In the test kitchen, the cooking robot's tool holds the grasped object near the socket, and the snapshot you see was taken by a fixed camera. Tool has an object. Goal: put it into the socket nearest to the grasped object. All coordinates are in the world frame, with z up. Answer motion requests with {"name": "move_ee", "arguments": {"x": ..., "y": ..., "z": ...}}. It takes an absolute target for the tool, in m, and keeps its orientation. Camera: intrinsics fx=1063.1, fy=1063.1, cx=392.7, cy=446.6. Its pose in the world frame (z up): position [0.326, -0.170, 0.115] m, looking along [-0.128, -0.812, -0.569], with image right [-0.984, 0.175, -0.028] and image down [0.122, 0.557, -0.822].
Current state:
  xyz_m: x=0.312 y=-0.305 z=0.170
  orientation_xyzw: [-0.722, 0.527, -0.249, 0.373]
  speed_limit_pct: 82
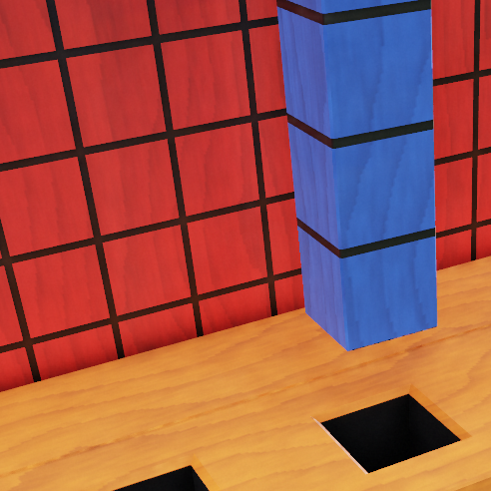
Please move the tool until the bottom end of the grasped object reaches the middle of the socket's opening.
{"name": "move_ee", "arguments": {"x": 0.310, "y": -0.302, "z": 0.154}}
